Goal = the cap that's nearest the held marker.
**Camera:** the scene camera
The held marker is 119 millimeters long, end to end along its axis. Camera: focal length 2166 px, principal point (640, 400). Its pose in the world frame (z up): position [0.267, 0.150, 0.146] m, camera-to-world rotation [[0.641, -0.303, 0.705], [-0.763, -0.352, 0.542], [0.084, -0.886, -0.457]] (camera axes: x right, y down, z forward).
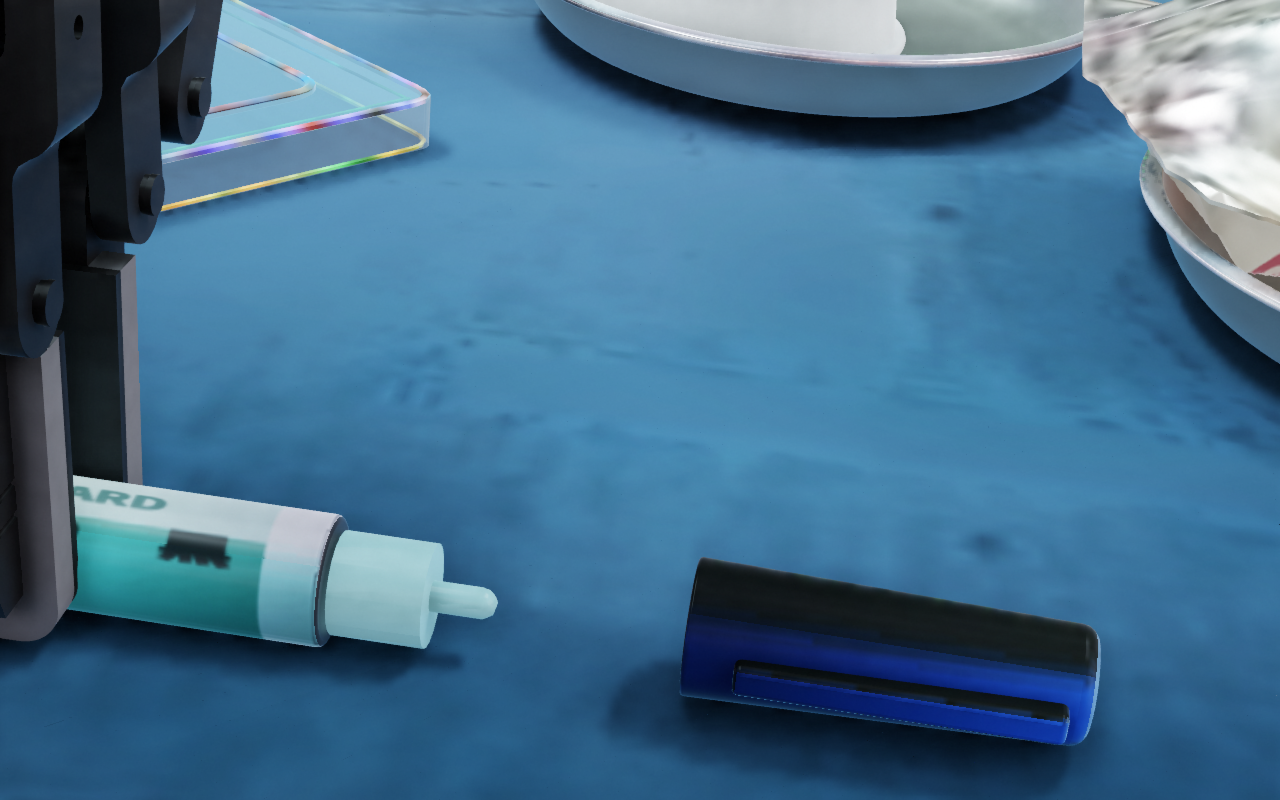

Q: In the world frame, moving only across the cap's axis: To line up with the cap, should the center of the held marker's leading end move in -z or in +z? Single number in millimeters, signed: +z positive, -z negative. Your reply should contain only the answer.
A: +1.5

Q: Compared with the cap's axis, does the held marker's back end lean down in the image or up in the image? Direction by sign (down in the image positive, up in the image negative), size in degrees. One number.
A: 0

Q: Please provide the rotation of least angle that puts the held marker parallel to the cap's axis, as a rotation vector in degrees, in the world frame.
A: [0, 0, 0]

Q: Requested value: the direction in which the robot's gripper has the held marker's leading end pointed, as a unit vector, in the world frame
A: [0.53, -0.85, 0.00]

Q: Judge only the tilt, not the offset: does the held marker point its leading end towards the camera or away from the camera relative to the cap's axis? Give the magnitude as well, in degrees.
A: 0°

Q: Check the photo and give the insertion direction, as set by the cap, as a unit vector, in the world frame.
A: [0.52, -0.85, 0.00]

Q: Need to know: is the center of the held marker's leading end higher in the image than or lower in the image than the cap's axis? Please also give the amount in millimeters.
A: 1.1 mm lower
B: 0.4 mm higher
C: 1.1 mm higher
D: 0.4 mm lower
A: A

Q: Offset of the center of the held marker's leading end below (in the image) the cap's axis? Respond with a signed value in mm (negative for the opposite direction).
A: +1.1

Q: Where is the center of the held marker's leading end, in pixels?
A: (497, 605)

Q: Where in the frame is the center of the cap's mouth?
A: (690, 625)

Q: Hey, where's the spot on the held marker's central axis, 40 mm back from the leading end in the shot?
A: (168, 557)

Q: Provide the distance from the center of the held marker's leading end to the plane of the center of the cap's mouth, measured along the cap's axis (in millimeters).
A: 22.9 mm

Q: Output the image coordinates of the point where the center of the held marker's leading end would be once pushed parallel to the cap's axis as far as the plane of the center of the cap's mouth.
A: (689, 634)

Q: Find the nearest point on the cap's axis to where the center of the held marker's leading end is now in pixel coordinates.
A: (497, 596)
